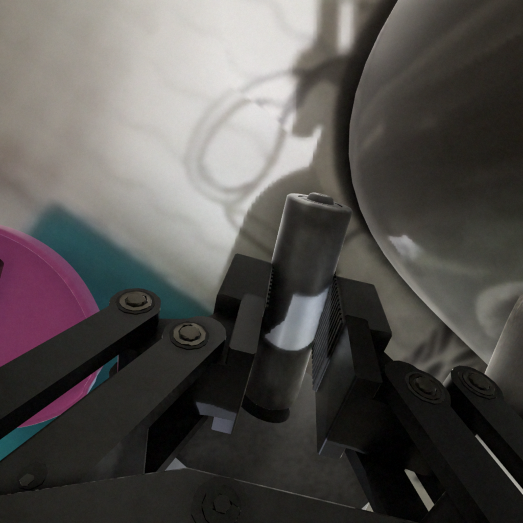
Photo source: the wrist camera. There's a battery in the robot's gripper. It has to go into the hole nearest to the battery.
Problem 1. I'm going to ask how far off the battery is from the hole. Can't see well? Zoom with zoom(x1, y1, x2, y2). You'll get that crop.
zoom(140, 150, 450, 460)
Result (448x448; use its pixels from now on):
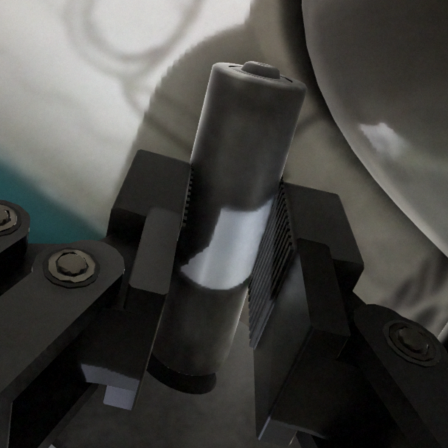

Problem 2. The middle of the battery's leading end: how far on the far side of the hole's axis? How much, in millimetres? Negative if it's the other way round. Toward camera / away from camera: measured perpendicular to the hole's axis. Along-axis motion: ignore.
0.2

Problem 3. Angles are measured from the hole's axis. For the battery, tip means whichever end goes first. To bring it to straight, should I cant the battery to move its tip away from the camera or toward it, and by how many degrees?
Tip toward the camera, 9°

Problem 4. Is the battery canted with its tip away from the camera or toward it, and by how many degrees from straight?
Tip away from the camera, 9°

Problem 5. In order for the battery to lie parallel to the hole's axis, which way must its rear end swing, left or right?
right

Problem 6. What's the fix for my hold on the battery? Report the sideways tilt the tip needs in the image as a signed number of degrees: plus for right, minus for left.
-8°

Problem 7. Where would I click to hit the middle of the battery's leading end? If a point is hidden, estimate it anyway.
[187, 348]

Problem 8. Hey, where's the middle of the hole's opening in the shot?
[176, 363]

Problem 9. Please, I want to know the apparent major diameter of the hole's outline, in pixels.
88

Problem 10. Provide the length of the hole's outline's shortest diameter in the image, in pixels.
45

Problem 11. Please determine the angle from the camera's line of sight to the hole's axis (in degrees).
61

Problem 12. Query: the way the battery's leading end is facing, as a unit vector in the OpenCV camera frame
[-0.21, 0.93, 0.30]

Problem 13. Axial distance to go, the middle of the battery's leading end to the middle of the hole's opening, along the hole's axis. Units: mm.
3.1 mm

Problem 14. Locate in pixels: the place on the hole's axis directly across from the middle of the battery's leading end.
[183, 347]

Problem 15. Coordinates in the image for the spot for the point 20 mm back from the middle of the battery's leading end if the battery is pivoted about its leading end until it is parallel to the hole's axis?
[235, 242]

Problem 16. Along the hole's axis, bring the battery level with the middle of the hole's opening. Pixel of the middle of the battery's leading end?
[180, 364]
